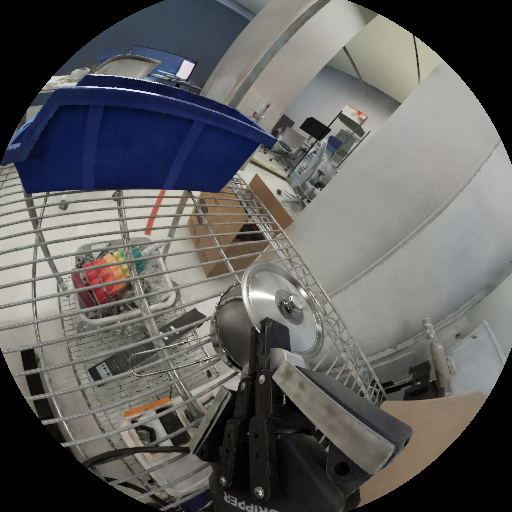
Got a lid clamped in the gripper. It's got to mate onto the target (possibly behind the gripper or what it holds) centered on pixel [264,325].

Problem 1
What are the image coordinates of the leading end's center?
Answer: (286, 309)

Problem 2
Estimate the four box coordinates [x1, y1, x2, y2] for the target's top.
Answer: [214, 280, 302, 378]

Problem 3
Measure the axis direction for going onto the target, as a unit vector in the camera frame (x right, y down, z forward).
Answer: [-0.54, 0.58, 0.61]

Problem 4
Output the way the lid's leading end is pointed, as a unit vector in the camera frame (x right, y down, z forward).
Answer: [-0.62, 0.63, 0.47]

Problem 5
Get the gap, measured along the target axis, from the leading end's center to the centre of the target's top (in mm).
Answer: 29.1 mm

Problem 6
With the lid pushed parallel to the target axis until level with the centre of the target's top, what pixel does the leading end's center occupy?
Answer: (266, 321)

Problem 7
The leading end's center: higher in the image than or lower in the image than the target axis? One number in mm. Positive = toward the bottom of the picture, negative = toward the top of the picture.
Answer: -3.1

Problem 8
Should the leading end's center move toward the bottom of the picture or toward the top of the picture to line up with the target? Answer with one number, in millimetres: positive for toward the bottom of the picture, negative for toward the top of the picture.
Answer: 3.1

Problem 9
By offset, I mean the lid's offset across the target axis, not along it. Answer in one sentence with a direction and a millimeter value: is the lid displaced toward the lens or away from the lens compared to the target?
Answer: It is displaced 5.5 mm away from the lens.

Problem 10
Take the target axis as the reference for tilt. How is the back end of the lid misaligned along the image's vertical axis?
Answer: Tilted up

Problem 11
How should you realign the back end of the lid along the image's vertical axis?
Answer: Tilt it down

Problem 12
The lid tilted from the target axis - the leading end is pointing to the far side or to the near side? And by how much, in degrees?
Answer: Near side, 10°

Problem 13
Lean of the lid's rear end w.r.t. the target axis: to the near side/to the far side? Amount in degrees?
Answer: Far side, 10°
